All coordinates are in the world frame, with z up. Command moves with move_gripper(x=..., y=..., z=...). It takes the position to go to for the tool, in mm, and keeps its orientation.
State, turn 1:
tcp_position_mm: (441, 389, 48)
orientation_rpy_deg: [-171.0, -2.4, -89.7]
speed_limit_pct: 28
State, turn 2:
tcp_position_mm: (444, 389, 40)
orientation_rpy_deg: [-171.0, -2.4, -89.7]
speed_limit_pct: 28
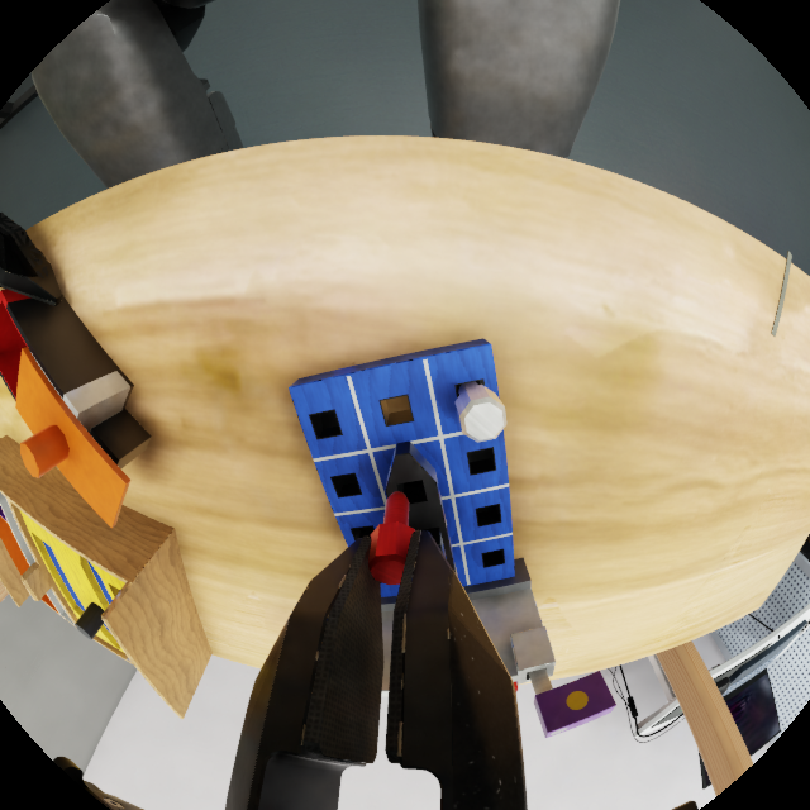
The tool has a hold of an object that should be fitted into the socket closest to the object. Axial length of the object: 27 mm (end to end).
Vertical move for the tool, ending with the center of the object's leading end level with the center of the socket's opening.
move_gripper(x=444, y=389, z=37)
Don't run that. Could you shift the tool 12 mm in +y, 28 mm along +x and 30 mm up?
move_gripper(x=472, y=401, z=70)
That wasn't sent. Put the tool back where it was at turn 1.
move_gripper(x=441, y=389, z=48)
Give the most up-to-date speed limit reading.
28%
